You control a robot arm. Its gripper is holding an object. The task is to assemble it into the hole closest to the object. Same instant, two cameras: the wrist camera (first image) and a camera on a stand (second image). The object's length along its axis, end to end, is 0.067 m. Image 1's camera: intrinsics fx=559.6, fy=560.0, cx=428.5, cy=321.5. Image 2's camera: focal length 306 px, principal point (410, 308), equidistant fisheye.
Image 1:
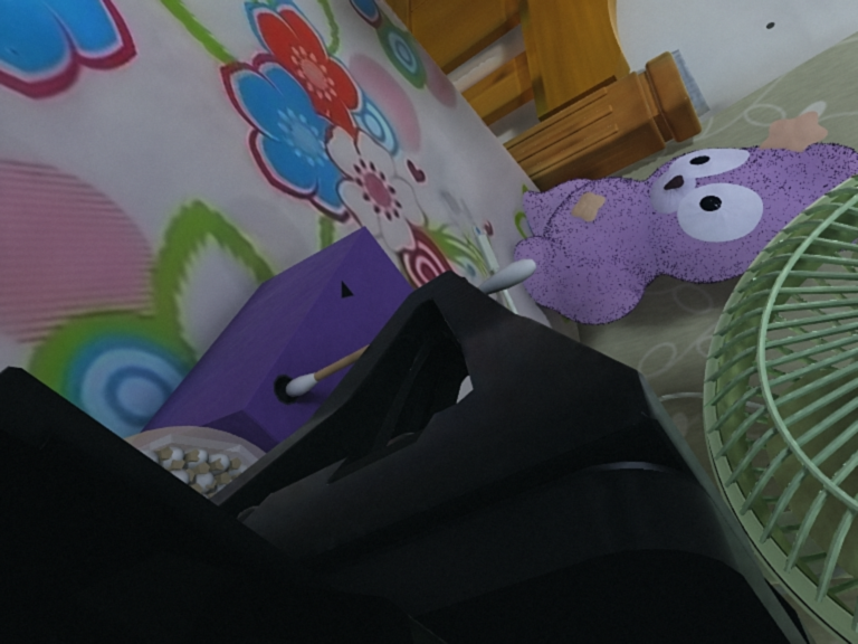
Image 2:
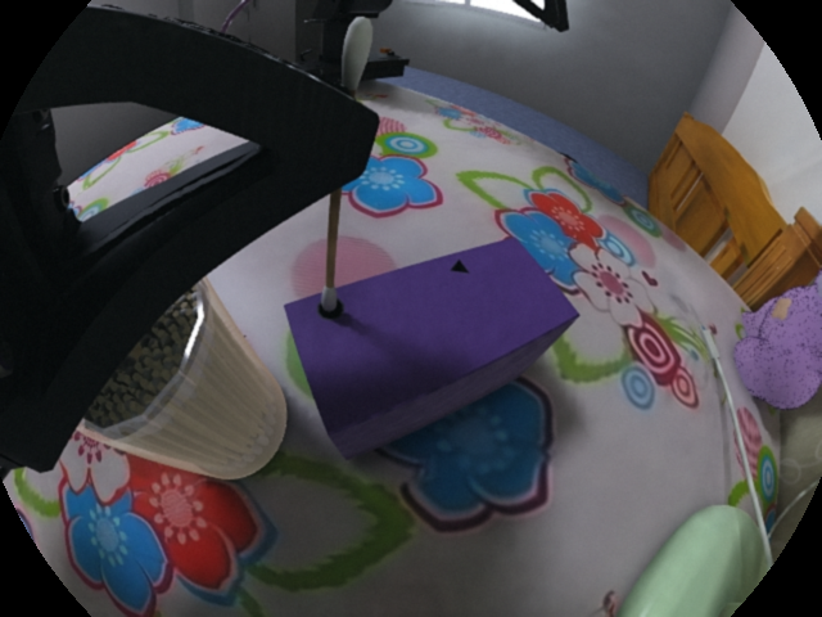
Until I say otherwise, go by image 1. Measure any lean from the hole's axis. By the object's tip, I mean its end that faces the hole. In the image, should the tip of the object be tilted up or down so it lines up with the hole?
up

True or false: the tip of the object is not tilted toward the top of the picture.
True

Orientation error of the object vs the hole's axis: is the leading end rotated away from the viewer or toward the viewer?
Toward

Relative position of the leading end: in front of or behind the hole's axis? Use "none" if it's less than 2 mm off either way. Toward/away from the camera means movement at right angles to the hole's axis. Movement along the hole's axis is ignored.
none

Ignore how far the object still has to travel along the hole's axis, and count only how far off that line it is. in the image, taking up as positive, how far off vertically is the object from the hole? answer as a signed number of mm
-0.7 mm

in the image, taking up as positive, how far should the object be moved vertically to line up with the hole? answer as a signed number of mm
+0.7 mm
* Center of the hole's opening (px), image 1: (286, 389)
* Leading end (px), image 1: (287, 392)
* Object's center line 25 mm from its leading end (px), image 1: (367, 351)
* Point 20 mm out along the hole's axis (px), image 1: (346, 366)
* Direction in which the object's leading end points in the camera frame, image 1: [-0.81, 0.42, 0.42]
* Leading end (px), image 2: (329, 309)
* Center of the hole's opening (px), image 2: (330, 308)
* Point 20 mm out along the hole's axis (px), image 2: (322, 256)
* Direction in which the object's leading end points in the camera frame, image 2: [-0.22, 0.62, 0.75]
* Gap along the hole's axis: 0.5 mm
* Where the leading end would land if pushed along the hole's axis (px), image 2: (329, 310)
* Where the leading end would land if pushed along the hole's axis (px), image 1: (286, 392)

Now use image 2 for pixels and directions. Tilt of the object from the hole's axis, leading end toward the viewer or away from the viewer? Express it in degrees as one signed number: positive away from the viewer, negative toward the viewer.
-2.6
